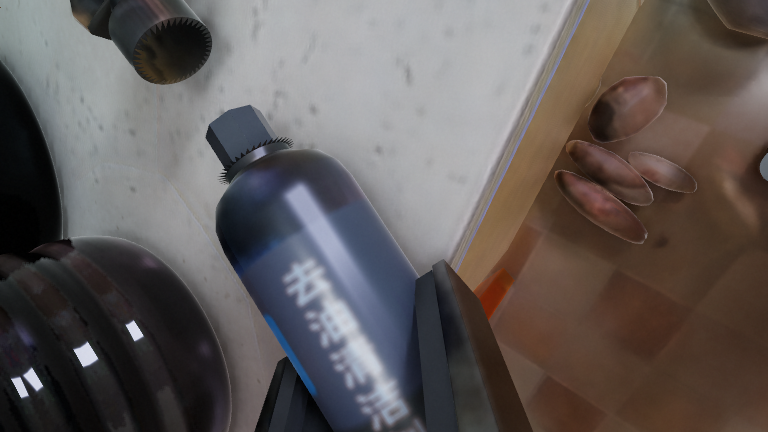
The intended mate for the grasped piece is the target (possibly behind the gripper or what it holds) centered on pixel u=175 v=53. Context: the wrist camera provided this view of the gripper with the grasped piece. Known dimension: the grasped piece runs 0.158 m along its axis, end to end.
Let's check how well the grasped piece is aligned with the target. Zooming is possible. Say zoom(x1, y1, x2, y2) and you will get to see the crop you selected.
zoom(40, 0, 440, 400)
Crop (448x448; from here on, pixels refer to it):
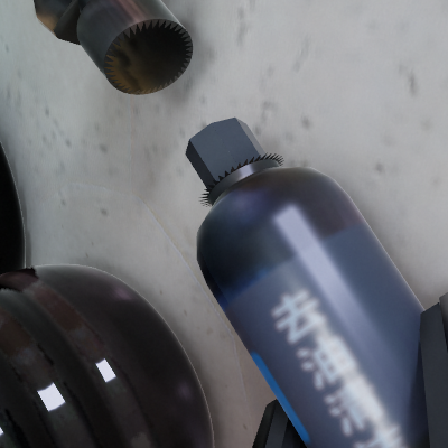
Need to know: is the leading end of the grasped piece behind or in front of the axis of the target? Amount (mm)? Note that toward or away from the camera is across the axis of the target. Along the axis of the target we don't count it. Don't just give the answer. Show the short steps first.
Leading end at [216, 138], target at [151, 59]
Gap along the axis ≈ 36.2 mm
Pushed straight in, it lands at [151, 59]
Its miss has a component of 0.3 px toward the viewer
Scale that way ≈ 2.38 px/mm
Offset = 0.3 / 2.38 = 0.1 mm
Answer: 0.1 mm in front
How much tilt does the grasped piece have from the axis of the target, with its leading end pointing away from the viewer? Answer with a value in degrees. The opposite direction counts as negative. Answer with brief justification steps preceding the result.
Leading end at [216, 138]
50 mm back along its center line: [302, 273]
If it were straight, that would be at [315, 260]
The difference has a component of 3.8 px away from the viewer
At about 0.77 px/mm, that's 3.8 / 0.77 = 4.9 mm
Its rear end leans asin(4.9 / 50) = 6° that way, so its leading end points toward the viewer
Answer: -6
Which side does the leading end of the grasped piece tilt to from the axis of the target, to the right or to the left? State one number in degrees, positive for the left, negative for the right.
-6
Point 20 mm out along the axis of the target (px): [186, 102]
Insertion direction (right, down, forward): [-0.64, -0.75, 0.17]
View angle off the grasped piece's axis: 65°
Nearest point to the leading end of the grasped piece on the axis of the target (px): [216, 139]
